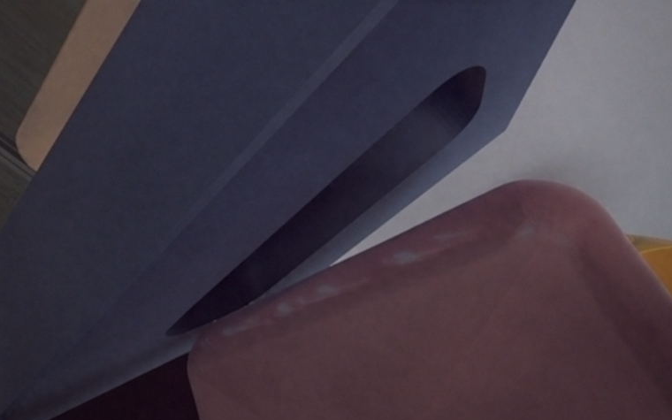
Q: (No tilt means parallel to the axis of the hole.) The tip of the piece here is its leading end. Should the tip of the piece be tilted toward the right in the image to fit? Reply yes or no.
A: no
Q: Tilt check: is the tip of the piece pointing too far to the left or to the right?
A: right
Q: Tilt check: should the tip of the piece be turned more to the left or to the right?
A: left
